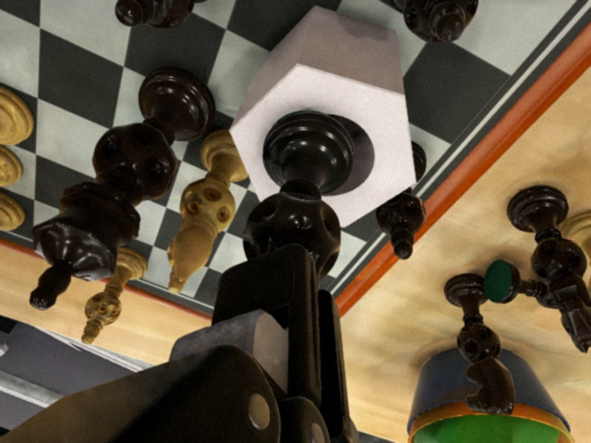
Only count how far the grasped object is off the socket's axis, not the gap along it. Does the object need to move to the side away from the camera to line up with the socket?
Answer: Yes
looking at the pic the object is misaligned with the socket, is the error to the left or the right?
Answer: to the left
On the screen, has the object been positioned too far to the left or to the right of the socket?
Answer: It has been positioned too far to the left.
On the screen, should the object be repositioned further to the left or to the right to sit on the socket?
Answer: It should be repositioned further to the right.
